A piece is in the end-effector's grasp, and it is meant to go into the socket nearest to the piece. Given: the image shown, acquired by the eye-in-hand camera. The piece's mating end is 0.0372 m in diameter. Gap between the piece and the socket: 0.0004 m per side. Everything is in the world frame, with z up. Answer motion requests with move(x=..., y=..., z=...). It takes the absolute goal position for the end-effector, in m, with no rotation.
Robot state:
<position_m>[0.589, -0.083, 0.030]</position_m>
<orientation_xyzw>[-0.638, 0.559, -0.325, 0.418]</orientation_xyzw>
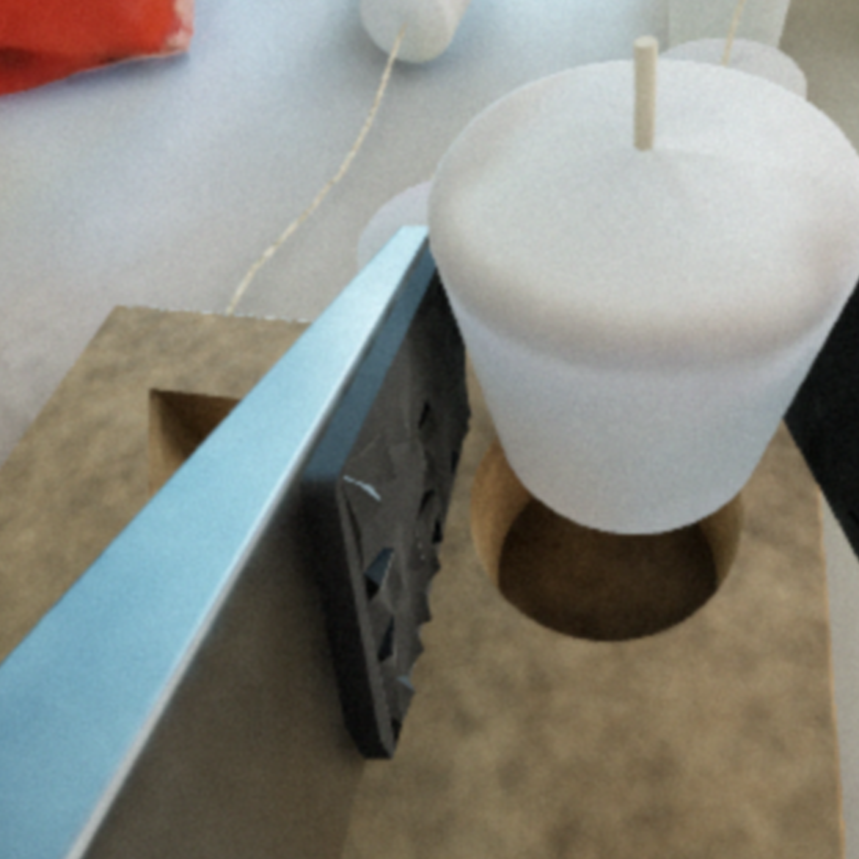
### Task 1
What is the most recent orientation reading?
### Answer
[-0.638, 0.559, -0.325, 0.418]
